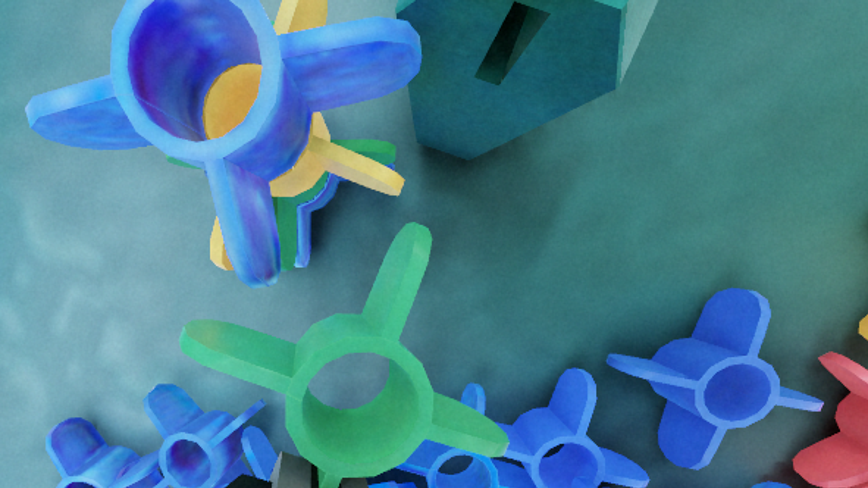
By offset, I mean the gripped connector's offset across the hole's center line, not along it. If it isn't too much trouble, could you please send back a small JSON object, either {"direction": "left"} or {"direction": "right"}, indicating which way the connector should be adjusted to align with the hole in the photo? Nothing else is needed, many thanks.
{"direction": "right"}

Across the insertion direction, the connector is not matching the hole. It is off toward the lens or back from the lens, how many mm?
Toward the lens, 2 mm.

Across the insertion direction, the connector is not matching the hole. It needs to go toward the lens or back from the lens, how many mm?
Back from the lens, 2 mm.

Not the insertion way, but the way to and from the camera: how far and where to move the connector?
2 mm farther from the camera

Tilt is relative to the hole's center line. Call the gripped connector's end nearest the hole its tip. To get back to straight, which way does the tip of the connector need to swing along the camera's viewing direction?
Toward the camera
